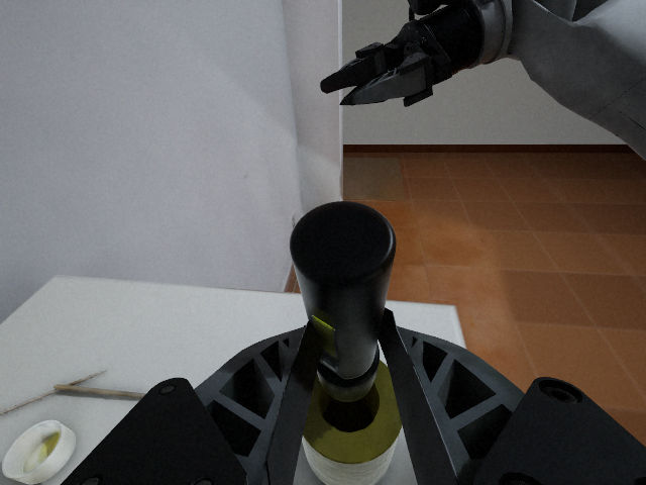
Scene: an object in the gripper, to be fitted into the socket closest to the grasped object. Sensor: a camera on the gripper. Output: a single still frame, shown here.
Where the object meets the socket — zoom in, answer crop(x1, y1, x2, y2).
crop(220, 180, 510, 470)
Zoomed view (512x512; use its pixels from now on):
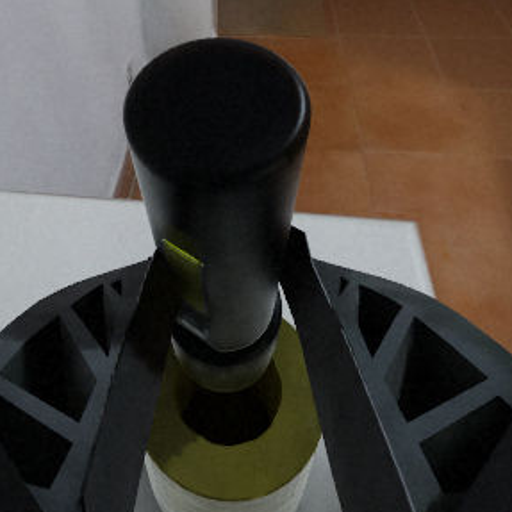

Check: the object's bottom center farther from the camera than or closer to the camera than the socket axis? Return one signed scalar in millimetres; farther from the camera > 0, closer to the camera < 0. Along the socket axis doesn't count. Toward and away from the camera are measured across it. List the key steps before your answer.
Bottom at (223, 339), socket at (226, 384)
Gap along the axis ≈ 5.9 mm
Pushed straight in, it lands at (223, 348)
Its miss has a component of 36.1 px farther from the camera
Scale that way ≈ 3.23 px/mm
Offset = 36.1 / 3.23 = 11.2 mm
So: 11.2

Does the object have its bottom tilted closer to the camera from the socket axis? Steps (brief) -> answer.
Bottom at (223, 339)
50 mm back along its center line: (222, 282)
If it were straight, that would be at (224, 242)
The difference has a component of 36.7 px closer to the camera
At about 3.49 px/mm, that's 36.7 / 3.49 = 10.5 mm
Its rear end leans asin(10.5 / 50) = 12° that way, so its bottom points farther from the camera
So: no
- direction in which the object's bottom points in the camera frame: [0.07, 0.61, 0.79]
